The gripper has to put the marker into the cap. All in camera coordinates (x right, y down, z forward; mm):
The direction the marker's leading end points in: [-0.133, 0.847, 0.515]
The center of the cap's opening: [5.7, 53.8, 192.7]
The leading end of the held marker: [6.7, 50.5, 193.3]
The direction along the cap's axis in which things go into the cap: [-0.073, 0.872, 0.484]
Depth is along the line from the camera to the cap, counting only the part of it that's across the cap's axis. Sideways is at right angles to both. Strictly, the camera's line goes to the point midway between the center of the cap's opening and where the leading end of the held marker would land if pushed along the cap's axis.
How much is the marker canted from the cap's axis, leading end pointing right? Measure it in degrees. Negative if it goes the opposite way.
-4

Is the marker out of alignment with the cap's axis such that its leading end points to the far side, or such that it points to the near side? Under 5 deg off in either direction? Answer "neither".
neither

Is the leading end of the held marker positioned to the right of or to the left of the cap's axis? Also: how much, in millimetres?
1 mm right

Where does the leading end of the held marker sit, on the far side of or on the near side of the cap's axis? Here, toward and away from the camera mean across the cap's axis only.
Far side
